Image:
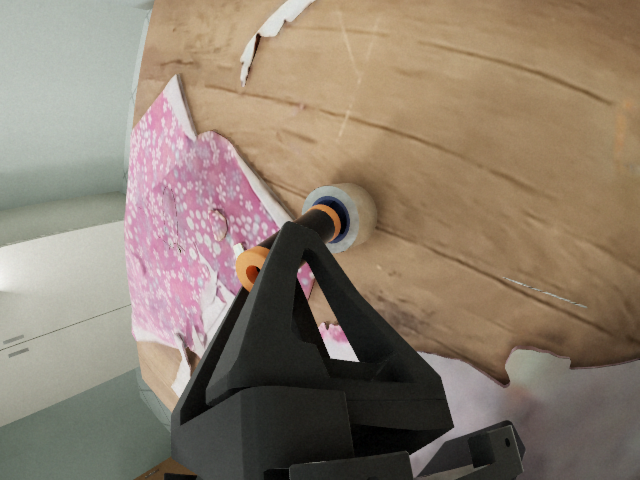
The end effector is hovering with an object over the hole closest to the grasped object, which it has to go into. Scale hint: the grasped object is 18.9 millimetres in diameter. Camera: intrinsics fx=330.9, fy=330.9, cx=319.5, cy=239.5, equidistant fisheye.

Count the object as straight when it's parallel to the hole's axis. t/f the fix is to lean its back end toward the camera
false
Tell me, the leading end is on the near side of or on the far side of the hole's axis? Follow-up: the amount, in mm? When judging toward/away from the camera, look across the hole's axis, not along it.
1.5 mm to the far side
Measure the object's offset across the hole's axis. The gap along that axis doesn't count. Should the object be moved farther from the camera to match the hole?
No
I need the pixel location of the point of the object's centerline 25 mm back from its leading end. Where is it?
(298, 241)
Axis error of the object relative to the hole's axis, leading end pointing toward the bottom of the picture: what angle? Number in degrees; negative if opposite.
-11.7
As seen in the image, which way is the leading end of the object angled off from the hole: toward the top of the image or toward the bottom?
top
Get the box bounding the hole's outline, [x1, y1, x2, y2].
[311, 199, 346, 240]
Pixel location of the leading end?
(323, 222)
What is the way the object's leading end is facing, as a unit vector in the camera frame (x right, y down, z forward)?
[0.43, -0.37, 0.82]
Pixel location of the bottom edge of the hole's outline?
(334, 239)
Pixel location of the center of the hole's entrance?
(328, 219)
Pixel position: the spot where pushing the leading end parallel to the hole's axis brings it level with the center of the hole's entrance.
(326, 221)
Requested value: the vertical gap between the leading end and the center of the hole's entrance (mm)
3.0
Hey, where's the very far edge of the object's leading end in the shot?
(307, 227)
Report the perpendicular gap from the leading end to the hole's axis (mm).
1.6
